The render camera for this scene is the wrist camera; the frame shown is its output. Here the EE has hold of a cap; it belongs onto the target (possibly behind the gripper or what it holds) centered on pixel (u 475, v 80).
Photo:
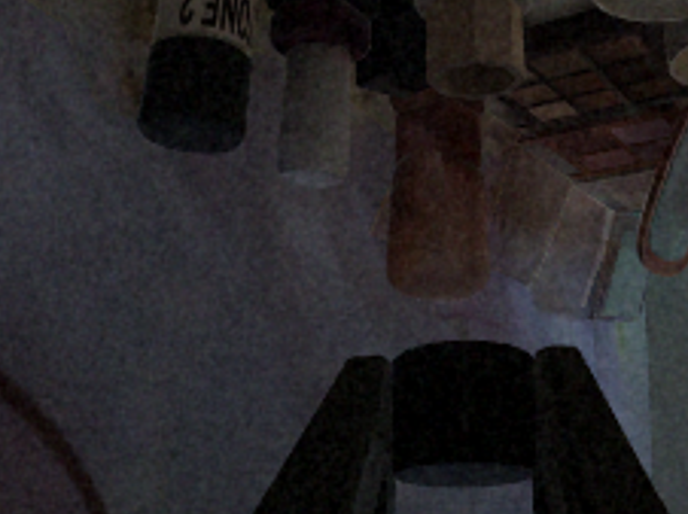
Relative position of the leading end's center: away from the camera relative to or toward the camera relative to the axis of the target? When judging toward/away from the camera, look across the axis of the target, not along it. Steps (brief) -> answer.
Leading end at [463, 362], target at [475, 80]
Gap along the axis ≈ 43.1 mm
Pushed straight on, it lands at [460, 73]
Its miss has a component of 7.2 px toward the camera
Scale that way ≈ 2.69 px/mm
Offset = 7.2 / 2.69 = 2.7 mm
Final answer: toward

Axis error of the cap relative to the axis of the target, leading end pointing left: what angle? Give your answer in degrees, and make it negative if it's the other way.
0

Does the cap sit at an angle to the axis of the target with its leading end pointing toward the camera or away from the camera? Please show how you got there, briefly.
If it were straight, the cap would be seen about 85° from end-on
It's seen about 72° from end-on
Its rear end leans 85 - 72 = 13° toward the camera, so its leading end points away from the camera
Final answer: away

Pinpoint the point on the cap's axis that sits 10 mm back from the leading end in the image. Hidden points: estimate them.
[464, 432]

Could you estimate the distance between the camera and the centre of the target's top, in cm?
12.8 cm

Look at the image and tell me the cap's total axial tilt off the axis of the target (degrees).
14
